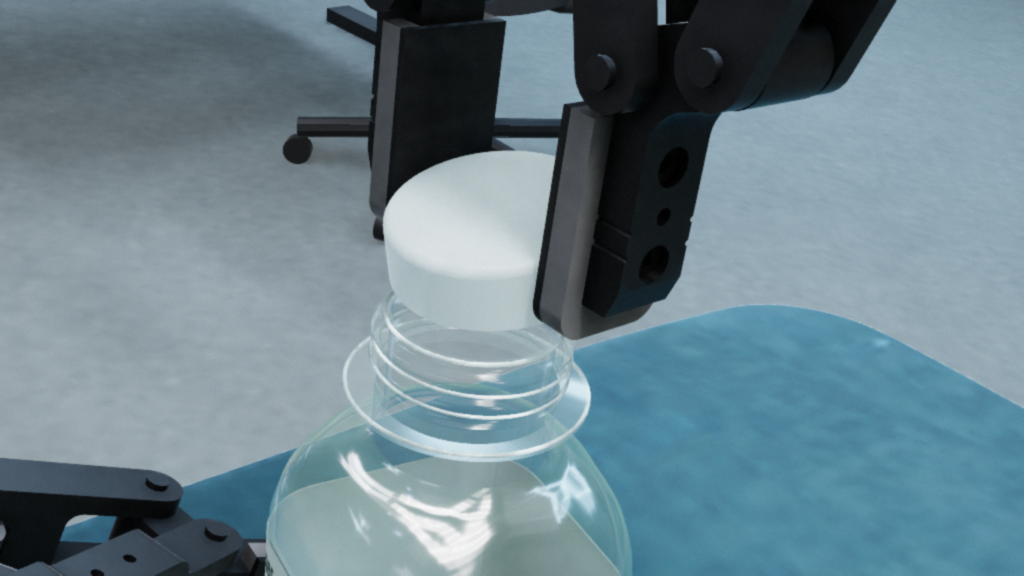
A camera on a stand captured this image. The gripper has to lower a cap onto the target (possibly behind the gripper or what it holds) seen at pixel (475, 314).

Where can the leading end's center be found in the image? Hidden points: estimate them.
[501, 262]
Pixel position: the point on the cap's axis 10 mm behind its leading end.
[496, 214]
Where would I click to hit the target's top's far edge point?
[481, 270]
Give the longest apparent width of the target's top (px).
187
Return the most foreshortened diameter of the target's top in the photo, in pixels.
92
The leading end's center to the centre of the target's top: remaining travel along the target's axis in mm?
8 mm
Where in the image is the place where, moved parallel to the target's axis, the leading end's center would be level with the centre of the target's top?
[496, 301]
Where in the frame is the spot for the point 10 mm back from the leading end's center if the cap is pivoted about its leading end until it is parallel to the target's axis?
[507, 210]
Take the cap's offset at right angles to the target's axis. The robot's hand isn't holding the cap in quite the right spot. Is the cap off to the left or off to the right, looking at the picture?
It's off to the right.
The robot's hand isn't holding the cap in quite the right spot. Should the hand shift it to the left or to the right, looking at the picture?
It should shift it to the left.
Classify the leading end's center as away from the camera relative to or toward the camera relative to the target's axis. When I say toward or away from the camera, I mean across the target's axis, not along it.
Away
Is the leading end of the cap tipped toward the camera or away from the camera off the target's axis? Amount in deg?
8.2° away
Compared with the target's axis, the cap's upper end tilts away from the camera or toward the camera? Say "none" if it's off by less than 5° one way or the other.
Toward
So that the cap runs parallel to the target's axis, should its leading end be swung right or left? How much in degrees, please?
10.5° left
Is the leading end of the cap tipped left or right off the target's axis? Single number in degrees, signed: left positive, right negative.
-10.5
